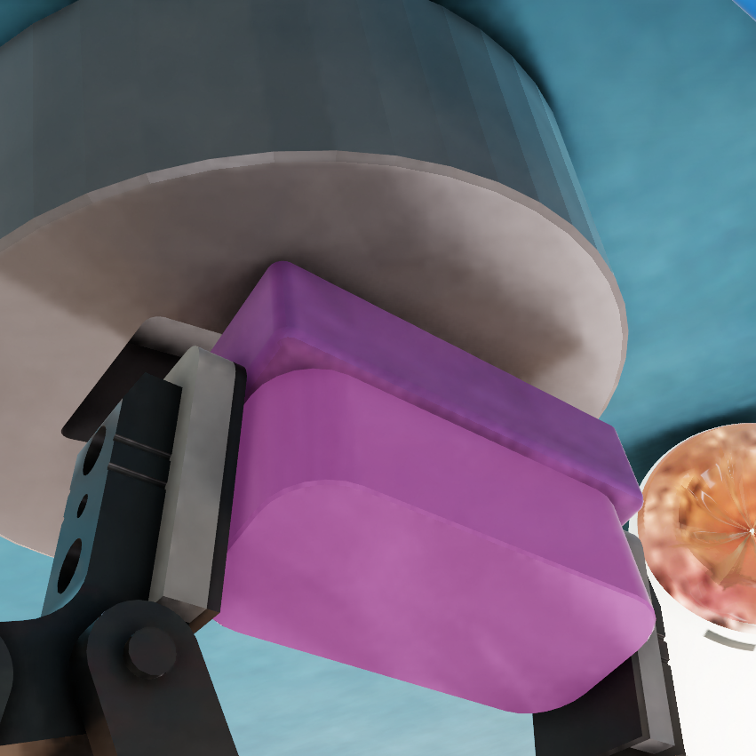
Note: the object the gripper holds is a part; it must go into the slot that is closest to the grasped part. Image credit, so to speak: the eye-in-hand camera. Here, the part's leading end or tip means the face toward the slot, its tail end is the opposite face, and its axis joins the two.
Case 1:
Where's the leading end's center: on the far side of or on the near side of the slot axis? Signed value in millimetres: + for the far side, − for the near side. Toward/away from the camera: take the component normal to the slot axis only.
-9.4
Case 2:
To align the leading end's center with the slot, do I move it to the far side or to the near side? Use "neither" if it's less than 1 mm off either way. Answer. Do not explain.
far side
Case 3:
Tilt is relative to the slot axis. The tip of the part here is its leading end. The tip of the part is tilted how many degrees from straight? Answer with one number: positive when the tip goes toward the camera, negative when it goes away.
-16°
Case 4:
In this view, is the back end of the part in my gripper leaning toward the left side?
Yes
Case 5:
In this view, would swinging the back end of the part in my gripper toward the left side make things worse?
Yes
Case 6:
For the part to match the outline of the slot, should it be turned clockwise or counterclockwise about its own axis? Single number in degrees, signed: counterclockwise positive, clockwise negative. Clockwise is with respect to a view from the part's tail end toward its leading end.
0
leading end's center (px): (405, 422)
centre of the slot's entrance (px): (289, 424)
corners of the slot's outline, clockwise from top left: (150, 313), (495, 415), (387, 503), (56, 435)
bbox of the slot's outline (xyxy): [56, 313, 495, 503]
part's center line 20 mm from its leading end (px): (423, 513)
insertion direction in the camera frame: [-0.20, -0.84, 0.50]
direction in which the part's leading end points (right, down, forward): [-0.16, -0.68, 0.72]
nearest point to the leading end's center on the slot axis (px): (296, 473)
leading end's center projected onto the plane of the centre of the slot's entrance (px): (394, 373)
